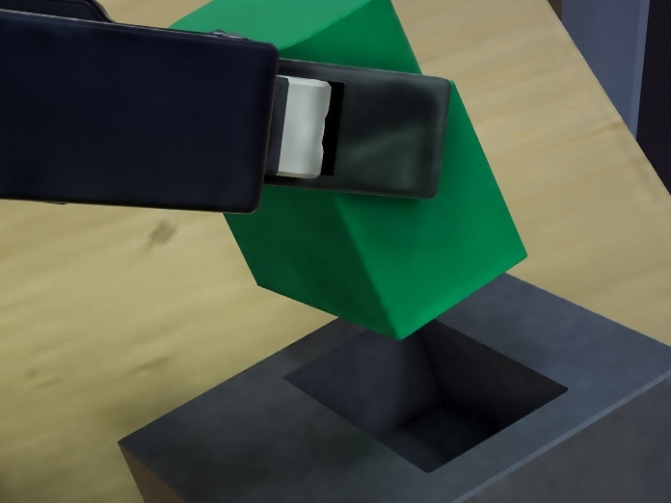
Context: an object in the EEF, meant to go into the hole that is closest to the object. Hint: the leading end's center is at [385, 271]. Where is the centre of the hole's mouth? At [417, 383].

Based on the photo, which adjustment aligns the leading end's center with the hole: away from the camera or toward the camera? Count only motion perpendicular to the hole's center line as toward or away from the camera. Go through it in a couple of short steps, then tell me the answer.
Leading end at [385, 271], hole at [417, 383]
Gap along the axis ≈ 24.2 mm
Pushed straight in, it lands at [423, 373]
Its miss has a component of 7.5 px away from the camera
Scale that way ≈ 2.24 px/mm
Offset = 7.5 / 2.24 = 3.3 mm
Answer: Toward
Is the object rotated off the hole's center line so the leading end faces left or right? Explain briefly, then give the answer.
Leading end at [385, 271]
50 mm back along its center line: [284, 50]
If it were straight, that would be at [301, 46]
The difference has a component of 17.9 px left
At about 5.25 px/mm, that's 17.9 / 5.25 = 3.4 mm
Its rear end leans asin(3.4 / 50) = 4° that way, so its leading end points right
Answer: Right
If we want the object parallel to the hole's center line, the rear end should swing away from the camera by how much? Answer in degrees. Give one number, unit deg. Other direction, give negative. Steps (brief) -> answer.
Leading end at [385, 271]
50 mm back along its center line: [284, 50]
If it were straight, that would be at [301, 46]
The difference has a component of 3.2 px away from the camera
At about 1.55 px/mm, that's 3.2 / 1.55 = 2.1 mm
Its rear end leans asin(2.1 / 50) = 2° that way, so its leading end points toward the camera
Answer: -2
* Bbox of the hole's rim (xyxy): [281, 305, 570, 474]
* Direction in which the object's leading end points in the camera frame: [0.40, 0.85, 0.35]
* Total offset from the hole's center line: 3.8 mm
